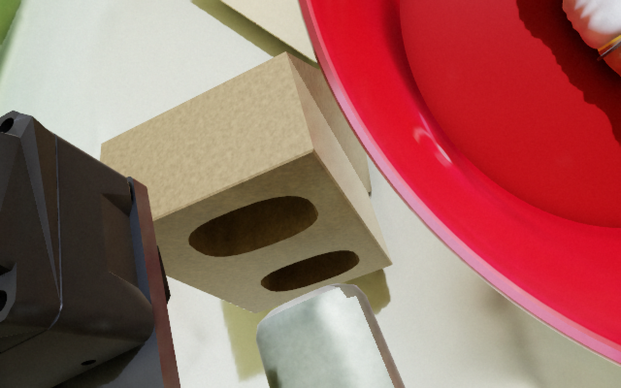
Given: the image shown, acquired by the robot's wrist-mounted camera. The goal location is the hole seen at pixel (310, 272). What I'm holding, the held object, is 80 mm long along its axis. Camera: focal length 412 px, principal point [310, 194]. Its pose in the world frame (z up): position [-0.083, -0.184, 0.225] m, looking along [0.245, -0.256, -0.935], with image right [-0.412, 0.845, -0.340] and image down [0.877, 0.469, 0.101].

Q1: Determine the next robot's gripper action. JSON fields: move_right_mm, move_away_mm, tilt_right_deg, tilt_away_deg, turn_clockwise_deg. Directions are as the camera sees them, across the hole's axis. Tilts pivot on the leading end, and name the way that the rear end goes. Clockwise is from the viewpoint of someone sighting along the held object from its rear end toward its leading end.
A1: {"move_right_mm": 4.7, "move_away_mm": 20.0, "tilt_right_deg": -8, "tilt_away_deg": -8, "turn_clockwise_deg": 0}

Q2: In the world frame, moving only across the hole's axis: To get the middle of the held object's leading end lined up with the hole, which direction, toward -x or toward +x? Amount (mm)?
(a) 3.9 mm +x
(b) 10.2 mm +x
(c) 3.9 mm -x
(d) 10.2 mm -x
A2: b

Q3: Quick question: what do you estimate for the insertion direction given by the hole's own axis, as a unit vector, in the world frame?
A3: [-0.50, -0.70, -0.51]

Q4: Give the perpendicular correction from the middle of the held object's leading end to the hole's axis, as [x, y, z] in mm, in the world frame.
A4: [10.2, 5.3, -17.1]

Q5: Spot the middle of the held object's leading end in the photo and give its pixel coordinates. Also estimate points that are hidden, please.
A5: [305, 299]

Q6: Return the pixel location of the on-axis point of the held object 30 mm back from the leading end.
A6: [333, 377]

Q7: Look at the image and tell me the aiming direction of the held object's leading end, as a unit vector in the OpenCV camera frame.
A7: [-0.35, -0.84, 0.41]

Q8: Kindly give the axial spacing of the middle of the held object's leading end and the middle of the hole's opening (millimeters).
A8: 18.8 mm

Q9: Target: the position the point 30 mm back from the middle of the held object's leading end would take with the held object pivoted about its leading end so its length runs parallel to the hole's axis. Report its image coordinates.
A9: [322, 379]

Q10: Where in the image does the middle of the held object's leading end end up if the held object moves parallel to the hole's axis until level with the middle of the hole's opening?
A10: [295, 256]
